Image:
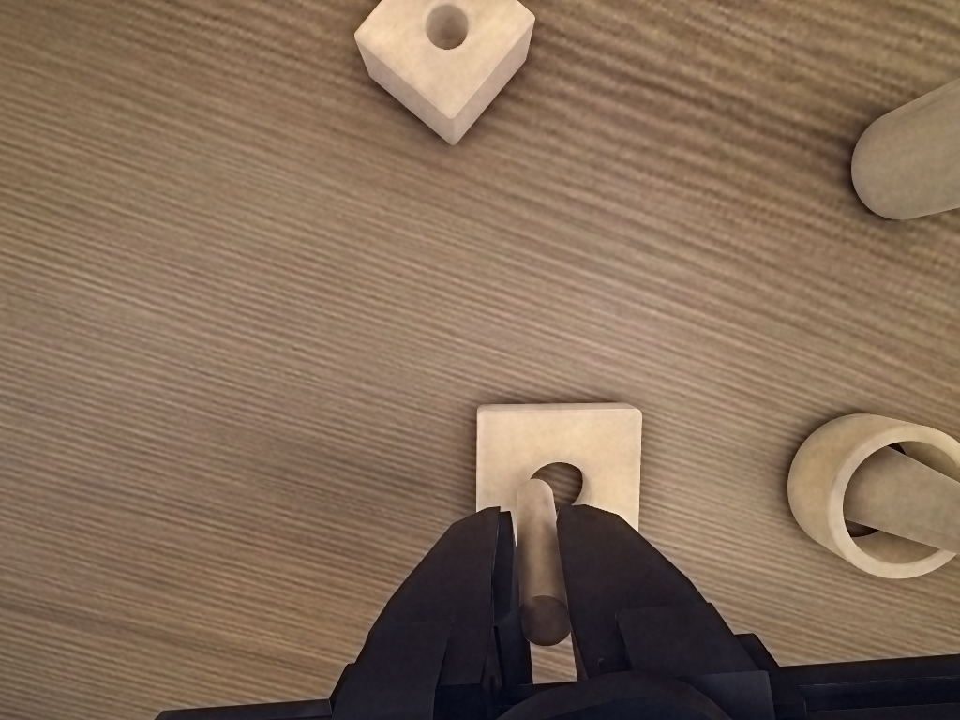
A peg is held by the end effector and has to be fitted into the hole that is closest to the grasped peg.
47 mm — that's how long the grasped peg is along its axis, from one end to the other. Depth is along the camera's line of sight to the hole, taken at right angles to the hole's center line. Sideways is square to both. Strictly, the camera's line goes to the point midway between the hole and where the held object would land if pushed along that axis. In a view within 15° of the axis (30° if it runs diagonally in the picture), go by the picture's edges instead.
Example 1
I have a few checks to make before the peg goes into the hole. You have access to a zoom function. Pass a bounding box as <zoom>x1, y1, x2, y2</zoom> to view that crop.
<zoom>450, 380, 640, 570</zoom>
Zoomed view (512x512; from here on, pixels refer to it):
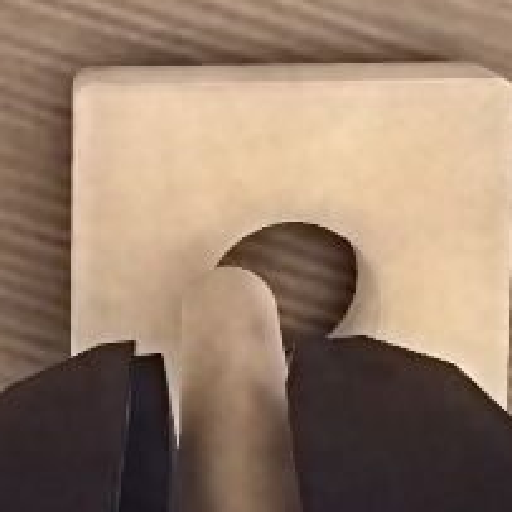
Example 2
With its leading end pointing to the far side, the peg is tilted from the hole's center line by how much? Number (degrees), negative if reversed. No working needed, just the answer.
0
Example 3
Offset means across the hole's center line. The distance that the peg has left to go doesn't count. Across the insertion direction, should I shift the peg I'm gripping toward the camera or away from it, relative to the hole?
I should shift it away from the camera.
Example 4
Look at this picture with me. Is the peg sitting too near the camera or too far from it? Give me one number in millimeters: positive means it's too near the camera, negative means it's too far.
+4.7 mm
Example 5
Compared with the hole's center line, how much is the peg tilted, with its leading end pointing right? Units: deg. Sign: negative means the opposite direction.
+7
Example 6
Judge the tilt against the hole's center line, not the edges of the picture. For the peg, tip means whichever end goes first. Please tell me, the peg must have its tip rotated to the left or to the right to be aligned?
To the left.
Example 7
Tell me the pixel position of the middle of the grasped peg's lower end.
[228, 308]
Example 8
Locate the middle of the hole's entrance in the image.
[293, 311]
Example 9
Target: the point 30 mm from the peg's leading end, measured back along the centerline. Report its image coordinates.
[241, 489]
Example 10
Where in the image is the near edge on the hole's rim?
[256, 231]
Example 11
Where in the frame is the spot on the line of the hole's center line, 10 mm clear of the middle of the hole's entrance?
[315, 353]
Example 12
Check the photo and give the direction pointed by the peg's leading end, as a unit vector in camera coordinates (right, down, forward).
[0.09, -0.14, 0.99]
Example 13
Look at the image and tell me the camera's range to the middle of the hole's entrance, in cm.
12.9 cm
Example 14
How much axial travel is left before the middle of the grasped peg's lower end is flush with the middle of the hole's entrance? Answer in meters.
0.0041 m
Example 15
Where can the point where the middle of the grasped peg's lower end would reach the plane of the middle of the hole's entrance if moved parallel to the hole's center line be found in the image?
[222, 292]
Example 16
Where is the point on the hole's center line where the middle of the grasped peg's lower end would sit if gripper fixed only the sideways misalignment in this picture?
[302, 328]
